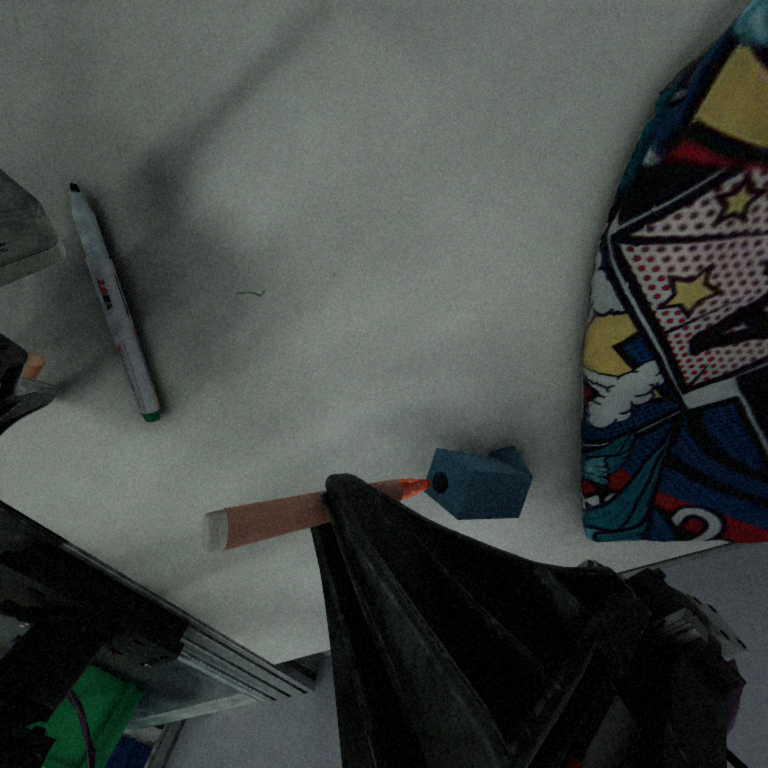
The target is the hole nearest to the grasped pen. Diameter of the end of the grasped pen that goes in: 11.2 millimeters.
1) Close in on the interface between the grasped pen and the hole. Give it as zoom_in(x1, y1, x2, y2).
zoom_in(360, 430, 470, 540)
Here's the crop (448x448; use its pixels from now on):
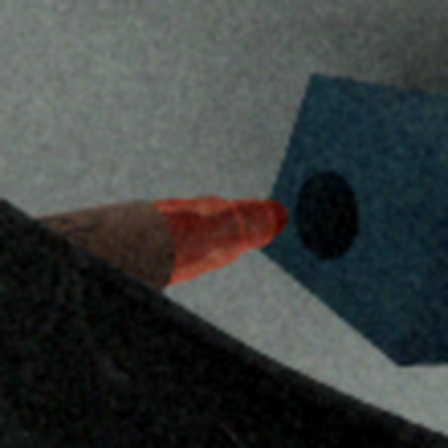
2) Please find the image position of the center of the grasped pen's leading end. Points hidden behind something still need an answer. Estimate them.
(285, 214)
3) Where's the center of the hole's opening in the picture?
(326, 214)
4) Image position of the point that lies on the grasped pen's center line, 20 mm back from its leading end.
(182, 237)
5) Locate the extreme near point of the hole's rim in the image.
(358, 217)
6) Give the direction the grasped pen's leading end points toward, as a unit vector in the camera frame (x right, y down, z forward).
[0.74, 0.10, 0.66]
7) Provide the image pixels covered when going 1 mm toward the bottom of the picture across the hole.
7.7
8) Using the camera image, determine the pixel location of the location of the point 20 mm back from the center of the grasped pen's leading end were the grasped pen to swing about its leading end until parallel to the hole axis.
(170, 206)
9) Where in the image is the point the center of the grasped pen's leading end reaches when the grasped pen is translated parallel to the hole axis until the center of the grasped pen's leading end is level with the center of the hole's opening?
(326, 217)
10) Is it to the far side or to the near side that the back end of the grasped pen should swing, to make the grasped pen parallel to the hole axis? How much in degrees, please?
Far side, 6.1°
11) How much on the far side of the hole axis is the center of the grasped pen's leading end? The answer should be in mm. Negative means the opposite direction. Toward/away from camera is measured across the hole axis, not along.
-0.1
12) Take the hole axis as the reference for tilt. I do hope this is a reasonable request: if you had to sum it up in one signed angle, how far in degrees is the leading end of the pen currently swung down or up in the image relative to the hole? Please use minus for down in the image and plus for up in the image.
+10.1°
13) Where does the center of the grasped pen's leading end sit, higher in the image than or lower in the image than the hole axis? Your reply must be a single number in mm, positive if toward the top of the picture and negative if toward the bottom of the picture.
-0.3
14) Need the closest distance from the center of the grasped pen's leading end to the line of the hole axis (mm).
0.3 mm
